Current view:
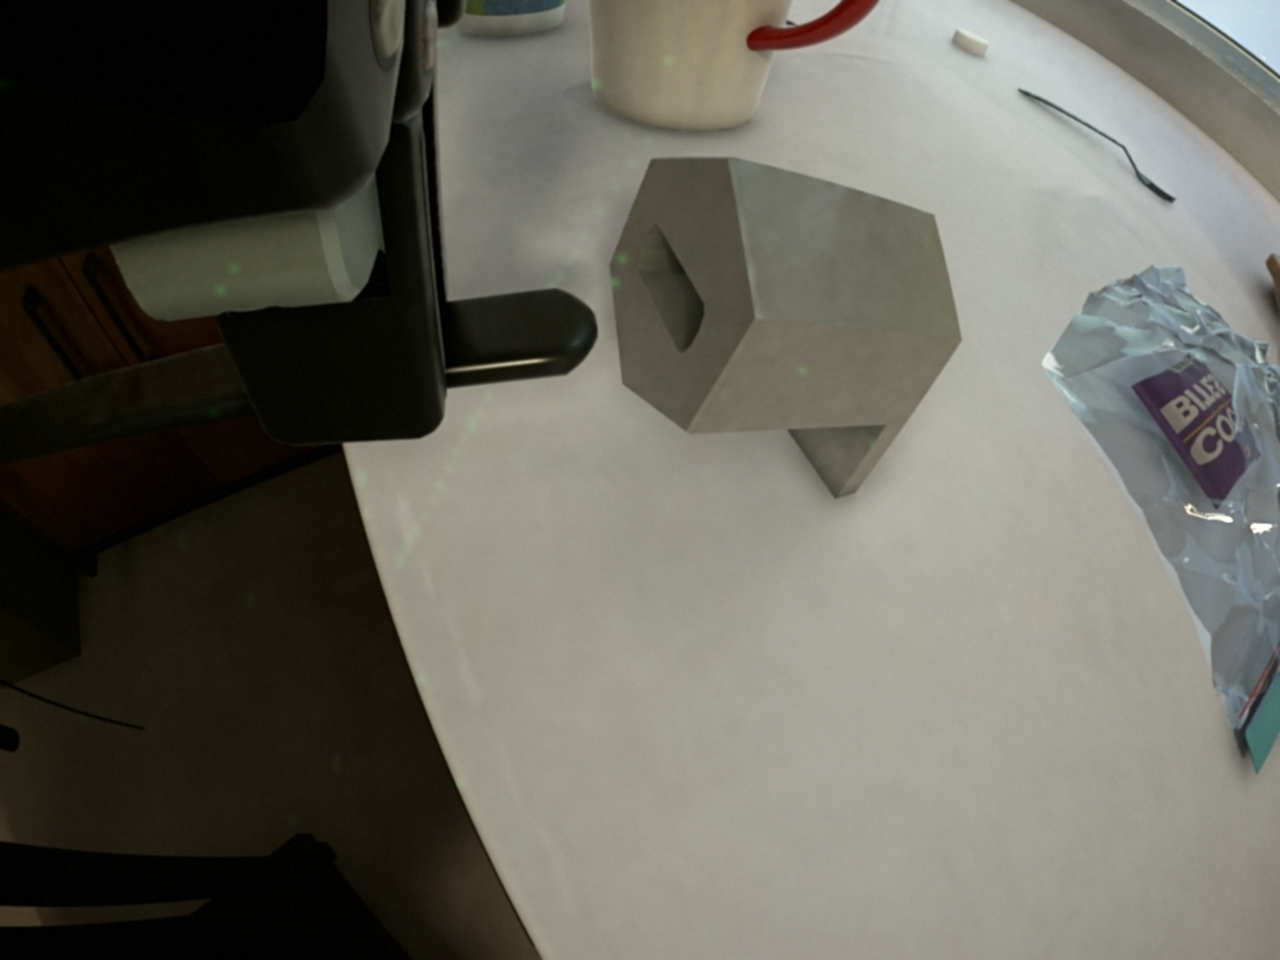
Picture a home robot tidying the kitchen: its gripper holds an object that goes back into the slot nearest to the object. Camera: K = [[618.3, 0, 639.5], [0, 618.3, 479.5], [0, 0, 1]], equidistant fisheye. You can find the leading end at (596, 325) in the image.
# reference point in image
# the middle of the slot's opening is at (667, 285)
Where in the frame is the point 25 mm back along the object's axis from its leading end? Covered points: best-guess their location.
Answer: (395, 348)
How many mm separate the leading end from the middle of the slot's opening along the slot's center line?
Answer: 13 mm
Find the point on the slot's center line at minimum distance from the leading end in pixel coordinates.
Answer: (577, 279)
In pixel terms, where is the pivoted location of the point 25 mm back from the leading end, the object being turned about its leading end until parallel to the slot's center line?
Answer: (387, 327)
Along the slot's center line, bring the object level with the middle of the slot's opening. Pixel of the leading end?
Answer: (691, 328)
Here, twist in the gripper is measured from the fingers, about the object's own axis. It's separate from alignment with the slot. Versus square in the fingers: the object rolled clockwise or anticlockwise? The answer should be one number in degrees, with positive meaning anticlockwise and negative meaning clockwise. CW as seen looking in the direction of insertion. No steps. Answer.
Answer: 9
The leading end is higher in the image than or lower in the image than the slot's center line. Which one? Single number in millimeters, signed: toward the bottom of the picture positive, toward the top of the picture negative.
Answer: 6
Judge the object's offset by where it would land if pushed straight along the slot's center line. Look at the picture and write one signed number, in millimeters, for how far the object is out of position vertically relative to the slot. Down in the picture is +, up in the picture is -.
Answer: +6 mm
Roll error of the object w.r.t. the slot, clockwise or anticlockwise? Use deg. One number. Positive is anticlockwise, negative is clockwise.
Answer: 11
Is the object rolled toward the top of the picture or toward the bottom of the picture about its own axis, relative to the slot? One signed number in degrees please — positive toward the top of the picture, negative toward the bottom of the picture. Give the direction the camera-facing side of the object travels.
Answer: 11
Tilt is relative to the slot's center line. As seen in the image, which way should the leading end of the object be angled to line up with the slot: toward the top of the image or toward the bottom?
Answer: bottom
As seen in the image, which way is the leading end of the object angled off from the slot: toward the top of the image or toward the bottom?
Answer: top
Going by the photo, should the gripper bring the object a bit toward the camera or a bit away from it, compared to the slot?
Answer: A bit away from the camera, 7 mm.
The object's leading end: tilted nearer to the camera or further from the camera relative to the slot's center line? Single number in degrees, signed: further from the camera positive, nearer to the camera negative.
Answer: -19
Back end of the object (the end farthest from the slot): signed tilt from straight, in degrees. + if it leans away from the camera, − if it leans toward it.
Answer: 19°
